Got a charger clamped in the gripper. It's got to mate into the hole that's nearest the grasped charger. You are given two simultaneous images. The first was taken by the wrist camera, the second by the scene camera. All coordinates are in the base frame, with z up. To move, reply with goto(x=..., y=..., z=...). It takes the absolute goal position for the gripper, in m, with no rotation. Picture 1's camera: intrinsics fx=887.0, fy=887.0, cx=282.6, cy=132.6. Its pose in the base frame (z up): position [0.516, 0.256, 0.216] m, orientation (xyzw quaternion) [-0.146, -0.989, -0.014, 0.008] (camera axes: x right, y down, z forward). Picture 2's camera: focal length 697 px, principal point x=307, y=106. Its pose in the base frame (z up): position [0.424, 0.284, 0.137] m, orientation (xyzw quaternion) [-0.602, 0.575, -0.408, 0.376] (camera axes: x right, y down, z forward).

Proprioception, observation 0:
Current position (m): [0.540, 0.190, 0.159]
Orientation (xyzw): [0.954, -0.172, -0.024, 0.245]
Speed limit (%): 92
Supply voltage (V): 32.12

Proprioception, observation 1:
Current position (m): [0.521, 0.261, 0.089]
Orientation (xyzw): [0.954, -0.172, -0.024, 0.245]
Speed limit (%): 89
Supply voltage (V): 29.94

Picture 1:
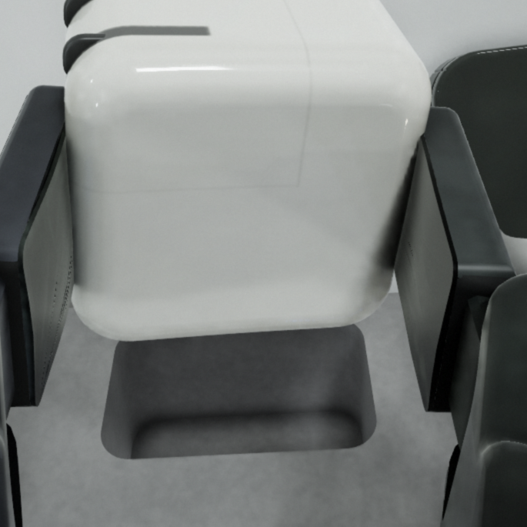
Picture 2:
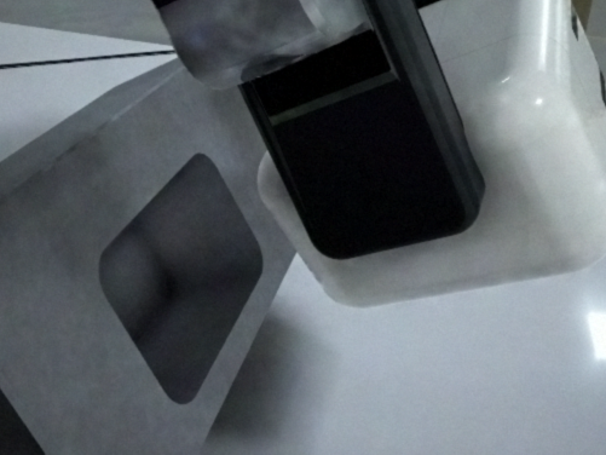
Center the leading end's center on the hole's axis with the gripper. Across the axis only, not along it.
goto(x=0.519, y=0.257, z=0.081)
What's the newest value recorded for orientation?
[0.954, -0.172, -0.024, 0.245]
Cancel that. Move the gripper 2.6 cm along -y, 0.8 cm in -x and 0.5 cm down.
goto(x=0.513, y=0.235, z=0.084)
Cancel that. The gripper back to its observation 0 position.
goto(x=0.540, y=0.190, z=0.159)
